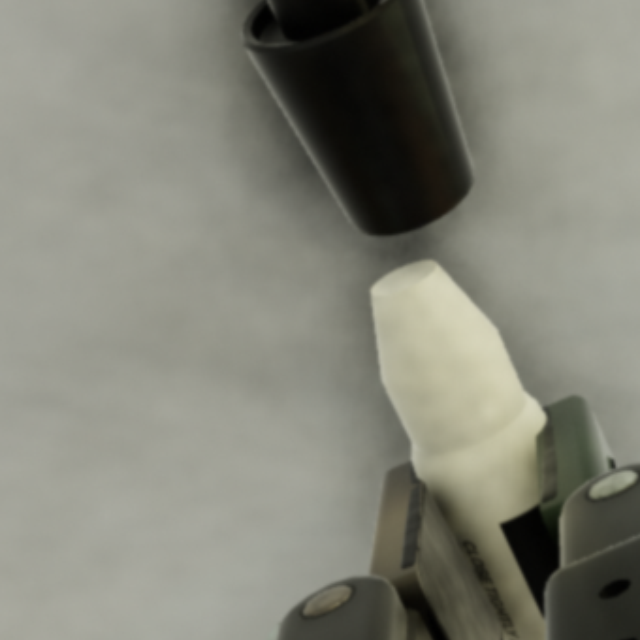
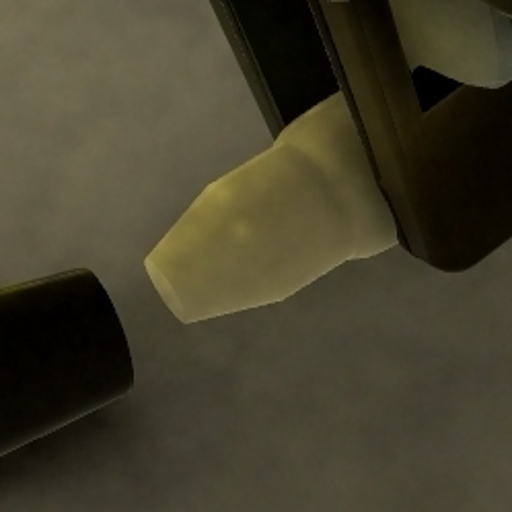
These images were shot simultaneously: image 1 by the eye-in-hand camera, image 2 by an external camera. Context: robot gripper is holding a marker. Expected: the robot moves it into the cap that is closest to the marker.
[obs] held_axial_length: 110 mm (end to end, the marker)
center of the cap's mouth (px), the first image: (410, 192)
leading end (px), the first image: (403, 277)
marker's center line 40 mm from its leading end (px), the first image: (535, 561)
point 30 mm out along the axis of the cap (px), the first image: (500, 394)
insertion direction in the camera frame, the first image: [-0.31, -0.67, -0.67]
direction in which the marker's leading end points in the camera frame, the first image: [-0.36, -0.80, -0.48]
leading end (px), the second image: (165, 291)
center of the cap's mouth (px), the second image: (101, 330)
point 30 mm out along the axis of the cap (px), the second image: (333, 244)
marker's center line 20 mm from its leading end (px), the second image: (321, 195)
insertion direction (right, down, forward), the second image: [-0.93, 0.31, -0.20]
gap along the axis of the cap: 0.006 m
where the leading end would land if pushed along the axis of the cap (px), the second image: (111, 311)
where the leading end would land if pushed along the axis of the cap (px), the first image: (381, 230)

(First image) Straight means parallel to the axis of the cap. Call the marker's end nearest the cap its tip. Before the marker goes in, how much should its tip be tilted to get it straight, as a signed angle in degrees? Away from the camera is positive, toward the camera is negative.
-13.5°

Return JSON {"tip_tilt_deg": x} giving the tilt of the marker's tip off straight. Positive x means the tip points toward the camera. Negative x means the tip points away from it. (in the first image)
{"tip_tilt_deg": -13.5}

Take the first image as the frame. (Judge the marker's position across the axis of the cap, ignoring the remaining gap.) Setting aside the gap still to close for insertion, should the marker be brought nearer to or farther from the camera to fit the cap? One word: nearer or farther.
farther

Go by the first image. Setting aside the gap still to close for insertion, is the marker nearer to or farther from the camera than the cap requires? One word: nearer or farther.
nearer

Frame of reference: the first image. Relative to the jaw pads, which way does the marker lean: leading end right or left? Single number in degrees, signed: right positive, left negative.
+1.0

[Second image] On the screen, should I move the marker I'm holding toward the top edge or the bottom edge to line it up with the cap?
bottom
